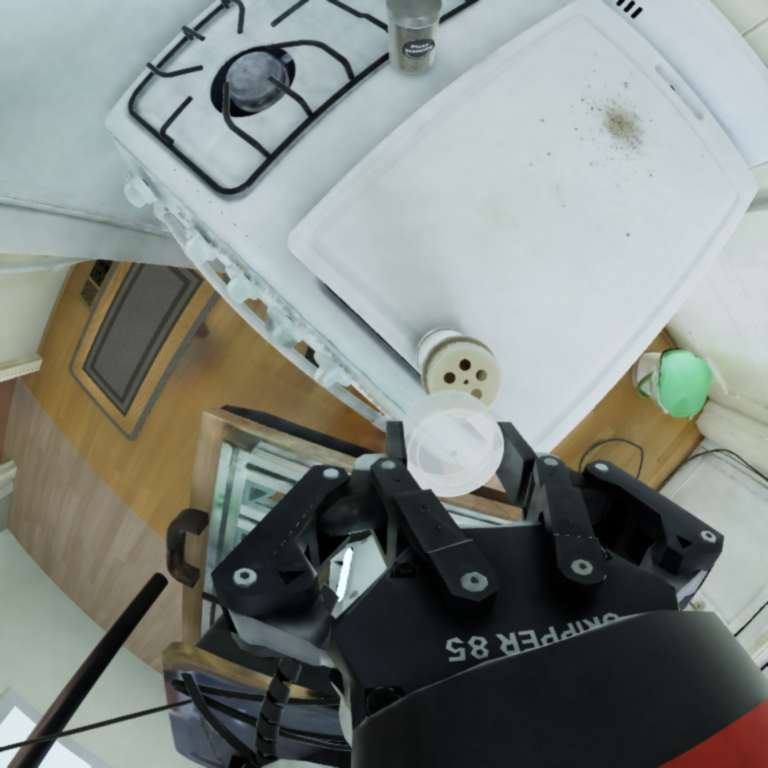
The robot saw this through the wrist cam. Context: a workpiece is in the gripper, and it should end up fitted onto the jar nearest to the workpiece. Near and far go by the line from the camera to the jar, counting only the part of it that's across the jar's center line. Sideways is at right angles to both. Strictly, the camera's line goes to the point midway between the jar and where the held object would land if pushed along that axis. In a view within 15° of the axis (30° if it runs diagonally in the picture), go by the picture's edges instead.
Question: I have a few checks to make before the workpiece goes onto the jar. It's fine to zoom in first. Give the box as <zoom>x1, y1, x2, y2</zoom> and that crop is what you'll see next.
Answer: <zoom>310, 280, 560, 530</zoom>
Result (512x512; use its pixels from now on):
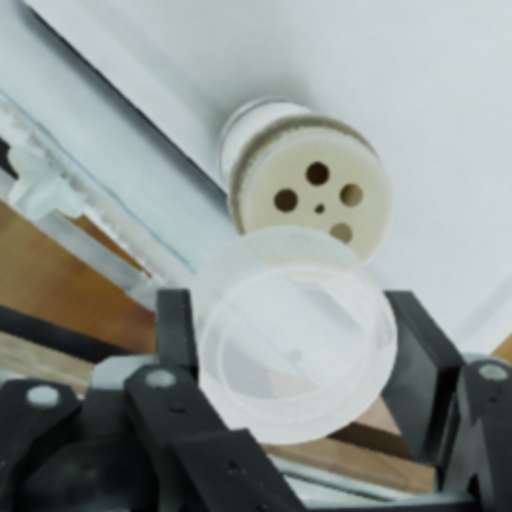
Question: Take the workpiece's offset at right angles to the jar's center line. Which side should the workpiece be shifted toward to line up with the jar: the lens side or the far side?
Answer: the lens side
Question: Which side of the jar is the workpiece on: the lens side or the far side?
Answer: the far side
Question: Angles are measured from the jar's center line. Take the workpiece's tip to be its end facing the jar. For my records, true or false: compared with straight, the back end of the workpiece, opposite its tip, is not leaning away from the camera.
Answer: False
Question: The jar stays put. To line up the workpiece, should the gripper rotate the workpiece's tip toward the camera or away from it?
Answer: Rotate the tip 6° away from the camera.
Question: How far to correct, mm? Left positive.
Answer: -20.6 mm
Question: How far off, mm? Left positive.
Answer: 20.6 mm
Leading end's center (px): [280, 318]
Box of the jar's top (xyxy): [243, 131, 393, 282]
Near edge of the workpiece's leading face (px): [234, 239]
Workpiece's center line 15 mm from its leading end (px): [292, 350]
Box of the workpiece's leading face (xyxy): [182, 226, 375, 402]
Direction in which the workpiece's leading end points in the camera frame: [-0.01, -0.31, 0.95]
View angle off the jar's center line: 16°
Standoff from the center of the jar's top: 28.1 mm
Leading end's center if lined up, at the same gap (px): [342, 236]
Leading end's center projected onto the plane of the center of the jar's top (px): [267, 281]
